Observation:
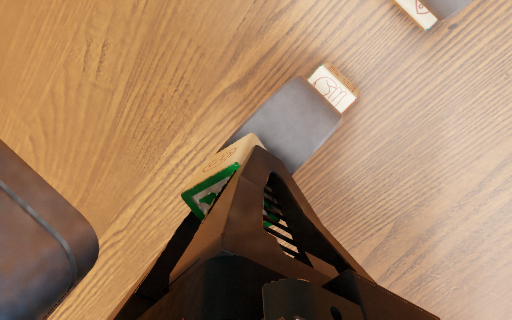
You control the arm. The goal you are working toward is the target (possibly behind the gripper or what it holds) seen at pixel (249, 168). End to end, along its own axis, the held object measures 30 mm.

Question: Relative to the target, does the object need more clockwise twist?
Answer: No.
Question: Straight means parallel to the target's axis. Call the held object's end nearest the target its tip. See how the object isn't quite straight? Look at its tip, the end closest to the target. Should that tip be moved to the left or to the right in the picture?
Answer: Right
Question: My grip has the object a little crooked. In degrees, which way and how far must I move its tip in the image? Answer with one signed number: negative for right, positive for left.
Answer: -8°
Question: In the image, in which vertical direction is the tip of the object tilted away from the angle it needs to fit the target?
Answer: Up
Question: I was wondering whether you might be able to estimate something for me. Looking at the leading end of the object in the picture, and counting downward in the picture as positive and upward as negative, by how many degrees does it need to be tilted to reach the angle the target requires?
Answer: +6°
